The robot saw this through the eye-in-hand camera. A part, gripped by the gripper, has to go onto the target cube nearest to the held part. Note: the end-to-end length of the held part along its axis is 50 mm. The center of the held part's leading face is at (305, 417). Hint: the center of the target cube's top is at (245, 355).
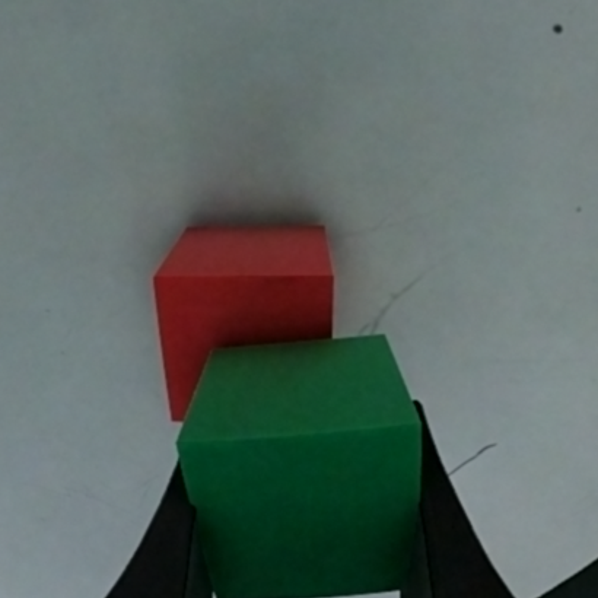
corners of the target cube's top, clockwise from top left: (151, 276), (334, 274), (330, 424), (170, 422)
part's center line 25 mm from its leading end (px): (306, 464)
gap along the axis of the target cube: 3.9 mm
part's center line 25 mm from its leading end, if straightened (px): (306, 472)
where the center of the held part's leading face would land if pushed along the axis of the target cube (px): (305, 409)
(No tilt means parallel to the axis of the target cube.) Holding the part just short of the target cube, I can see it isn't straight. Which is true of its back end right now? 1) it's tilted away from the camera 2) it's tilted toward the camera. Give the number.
2
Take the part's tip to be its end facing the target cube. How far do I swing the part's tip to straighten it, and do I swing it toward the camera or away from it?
6°, toward the camera
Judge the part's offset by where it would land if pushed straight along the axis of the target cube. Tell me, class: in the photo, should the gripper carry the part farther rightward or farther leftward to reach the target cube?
It should carry it farther leftward.
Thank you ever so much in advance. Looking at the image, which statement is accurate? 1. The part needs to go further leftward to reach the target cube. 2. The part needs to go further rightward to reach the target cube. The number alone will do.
1
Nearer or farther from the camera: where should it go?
nearer
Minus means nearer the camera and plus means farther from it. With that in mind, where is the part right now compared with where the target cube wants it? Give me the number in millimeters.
+17.6 mm
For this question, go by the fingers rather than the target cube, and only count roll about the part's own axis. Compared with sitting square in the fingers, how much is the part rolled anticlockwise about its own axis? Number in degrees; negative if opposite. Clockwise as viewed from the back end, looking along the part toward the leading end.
+5
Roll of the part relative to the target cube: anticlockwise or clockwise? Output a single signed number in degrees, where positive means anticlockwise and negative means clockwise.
+5
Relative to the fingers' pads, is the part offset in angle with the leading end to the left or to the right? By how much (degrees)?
0°
